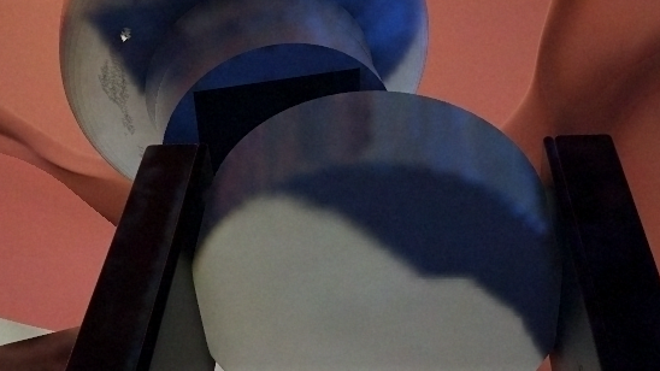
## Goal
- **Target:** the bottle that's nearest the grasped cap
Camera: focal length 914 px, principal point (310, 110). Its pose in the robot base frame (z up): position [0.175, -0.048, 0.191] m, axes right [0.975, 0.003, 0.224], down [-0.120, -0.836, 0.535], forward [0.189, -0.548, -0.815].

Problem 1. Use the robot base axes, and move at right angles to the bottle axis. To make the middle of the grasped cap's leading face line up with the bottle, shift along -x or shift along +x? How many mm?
-x, 7.1 mm

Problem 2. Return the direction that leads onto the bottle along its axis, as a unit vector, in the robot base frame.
[0.00, 0.00, -1.00]

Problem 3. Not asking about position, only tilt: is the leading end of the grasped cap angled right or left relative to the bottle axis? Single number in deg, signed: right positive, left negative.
16

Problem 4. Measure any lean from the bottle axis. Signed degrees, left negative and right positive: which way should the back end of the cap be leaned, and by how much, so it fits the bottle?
+16°

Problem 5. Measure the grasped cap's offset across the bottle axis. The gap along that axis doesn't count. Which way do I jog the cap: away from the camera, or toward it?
toward

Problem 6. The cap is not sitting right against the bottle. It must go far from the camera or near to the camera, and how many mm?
Near to the camera, by 2.5 mm.

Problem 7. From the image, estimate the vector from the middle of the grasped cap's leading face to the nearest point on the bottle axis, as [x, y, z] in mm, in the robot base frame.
[-7.1, 0.4, 0.0]
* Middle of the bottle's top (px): (282, 148)
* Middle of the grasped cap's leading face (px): (375, 234)
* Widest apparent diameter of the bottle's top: 240 px
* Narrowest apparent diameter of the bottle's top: 192 px
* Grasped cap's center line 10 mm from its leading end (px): (375, 297)
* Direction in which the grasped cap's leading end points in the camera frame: [0.06, -0.56, 0.82]

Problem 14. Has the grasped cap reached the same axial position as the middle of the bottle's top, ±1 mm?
No
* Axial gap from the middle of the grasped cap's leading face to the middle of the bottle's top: 18.4 mm
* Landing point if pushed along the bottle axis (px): (335, 144)
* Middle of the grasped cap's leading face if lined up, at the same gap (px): (314, 240)
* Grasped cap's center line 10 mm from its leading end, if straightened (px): (401, 295)
